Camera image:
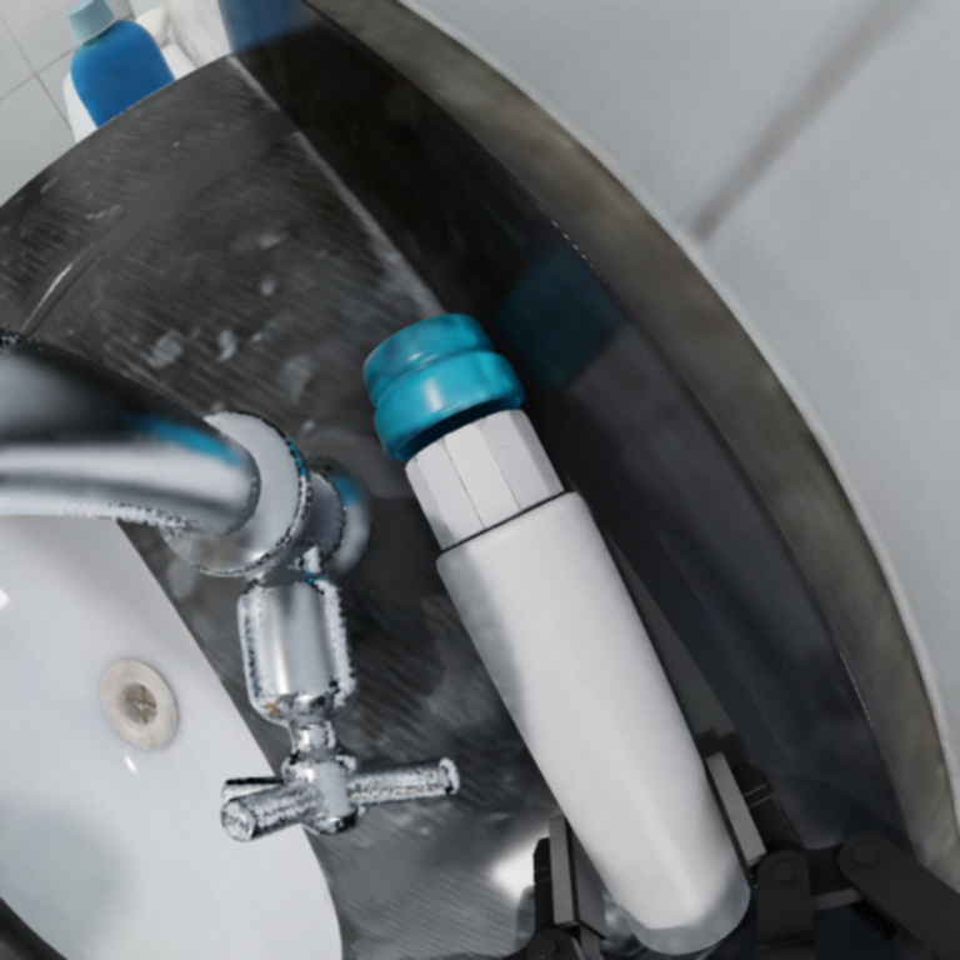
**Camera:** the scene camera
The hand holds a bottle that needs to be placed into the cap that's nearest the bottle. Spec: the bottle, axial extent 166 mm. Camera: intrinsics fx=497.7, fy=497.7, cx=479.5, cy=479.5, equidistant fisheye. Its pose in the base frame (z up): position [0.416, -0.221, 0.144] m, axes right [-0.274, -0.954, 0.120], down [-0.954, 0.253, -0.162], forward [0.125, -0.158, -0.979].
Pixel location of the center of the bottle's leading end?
(464, 441)

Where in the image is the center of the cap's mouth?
(458, 429)

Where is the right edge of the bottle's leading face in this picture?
(524, 412)

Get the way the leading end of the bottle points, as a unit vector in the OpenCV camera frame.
[-0.44, -0.89, 0.11]

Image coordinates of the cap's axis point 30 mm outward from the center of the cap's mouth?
(508, 535)

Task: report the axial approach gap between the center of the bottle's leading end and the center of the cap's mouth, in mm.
3.9

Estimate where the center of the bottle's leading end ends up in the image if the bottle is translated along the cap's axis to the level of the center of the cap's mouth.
(458, 427)

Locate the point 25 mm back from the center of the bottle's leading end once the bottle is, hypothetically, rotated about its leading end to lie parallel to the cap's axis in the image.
(506, 531)

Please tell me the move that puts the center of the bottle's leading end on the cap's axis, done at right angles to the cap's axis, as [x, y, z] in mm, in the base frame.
[0.0, -0.2, -1.8]

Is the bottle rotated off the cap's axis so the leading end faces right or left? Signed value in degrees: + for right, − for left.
-1

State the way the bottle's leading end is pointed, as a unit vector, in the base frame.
[0.98, 0.17, -0.01]

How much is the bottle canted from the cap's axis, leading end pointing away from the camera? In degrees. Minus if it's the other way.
0

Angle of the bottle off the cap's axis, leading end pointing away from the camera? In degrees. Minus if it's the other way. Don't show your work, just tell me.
0

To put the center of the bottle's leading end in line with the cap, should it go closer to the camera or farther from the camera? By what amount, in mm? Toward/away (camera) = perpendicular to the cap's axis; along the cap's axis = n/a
1.8 mm farther
